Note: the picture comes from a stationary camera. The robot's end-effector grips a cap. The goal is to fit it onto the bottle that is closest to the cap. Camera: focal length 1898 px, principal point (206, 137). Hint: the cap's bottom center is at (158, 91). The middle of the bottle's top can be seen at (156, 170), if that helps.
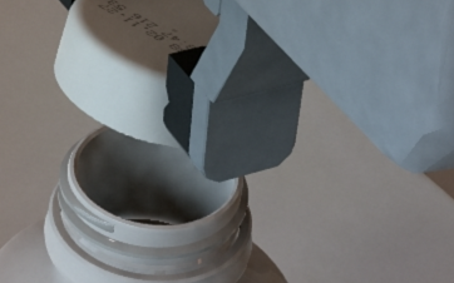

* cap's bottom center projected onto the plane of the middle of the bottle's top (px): (148, 181)
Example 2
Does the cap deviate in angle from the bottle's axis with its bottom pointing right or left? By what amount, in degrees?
left, 8.4 degrees
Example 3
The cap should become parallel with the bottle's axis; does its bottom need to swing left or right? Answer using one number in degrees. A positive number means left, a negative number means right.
-8.4
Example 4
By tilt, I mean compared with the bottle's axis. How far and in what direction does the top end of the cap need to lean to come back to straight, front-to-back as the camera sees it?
9.5° toward the camera
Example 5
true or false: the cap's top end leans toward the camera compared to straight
false
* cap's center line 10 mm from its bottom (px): (172, 43)
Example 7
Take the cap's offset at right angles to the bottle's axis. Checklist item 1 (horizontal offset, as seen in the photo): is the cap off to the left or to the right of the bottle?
Left
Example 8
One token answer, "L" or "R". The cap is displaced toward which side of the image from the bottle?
L
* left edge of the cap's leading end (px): (54, 64)
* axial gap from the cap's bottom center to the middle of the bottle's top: 21.7 mm
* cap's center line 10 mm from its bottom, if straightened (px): (163, 47)
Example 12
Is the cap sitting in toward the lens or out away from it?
in
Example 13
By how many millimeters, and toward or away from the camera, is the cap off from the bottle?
3.7 mm toward the camera.
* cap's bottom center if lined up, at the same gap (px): (167, 79)
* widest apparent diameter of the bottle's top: 177 px
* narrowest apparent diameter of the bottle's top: 114 px
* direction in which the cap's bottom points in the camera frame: [-0.26, 0.83, 0.49]
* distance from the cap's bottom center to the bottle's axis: 3.9 mm
